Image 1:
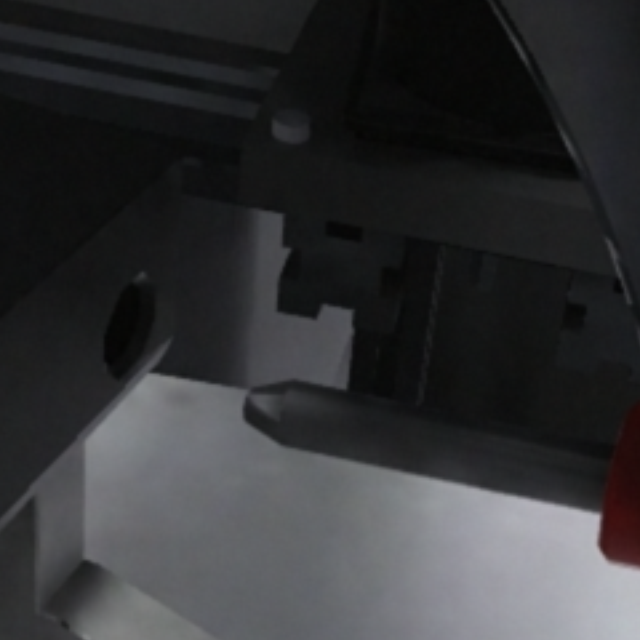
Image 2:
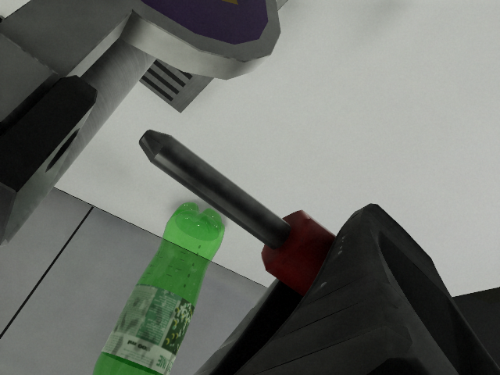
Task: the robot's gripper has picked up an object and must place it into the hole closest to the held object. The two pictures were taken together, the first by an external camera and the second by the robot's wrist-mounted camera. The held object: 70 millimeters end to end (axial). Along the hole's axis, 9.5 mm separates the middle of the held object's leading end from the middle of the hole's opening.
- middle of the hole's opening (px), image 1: (126, 326)
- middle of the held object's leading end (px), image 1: (247, 405)
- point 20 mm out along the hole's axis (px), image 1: (339, 398)
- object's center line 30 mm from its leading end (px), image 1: (569, 472)
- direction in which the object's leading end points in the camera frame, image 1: [-0.97, -0.20, 0.13]
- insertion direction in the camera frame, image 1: [-0.94, -0.32, 0.15]
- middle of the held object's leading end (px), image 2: (143, 135)
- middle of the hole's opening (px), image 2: (60, 148)
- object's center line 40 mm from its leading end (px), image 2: (301, 252)
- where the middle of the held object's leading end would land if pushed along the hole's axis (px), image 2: (96, 102)
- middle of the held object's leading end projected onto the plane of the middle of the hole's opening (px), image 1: (153, 372)

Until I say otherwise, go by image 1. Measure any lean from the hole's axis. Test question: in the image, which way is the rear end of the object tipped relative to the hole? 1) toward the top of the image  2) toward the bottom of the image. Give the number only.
1

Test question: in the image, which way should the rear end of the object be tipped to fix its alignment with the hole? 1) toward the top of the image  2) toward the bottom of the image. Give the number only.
2

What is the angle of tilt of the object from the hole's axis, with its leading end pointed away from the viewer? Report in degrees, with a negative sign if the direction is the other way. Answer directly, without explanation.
-1.0

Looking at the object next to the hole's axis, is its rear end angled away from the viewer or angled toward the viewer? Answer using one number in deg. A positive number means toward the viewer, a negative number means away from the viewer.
-1.0

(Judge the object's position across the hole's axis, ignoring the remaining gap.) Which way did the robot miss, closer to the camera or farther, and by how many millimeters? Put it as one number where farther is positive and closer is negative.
+9 mm

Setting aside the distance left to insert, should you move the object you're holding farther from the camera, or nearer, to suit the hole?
Nearer

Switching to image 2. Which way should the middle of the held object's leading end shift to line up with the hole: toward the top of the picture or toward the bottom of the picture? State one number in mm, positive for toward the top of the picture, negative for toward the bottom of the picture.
-10

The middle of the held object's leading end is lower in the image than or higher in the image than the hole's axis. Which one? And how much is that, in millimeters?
higher, 10 mm
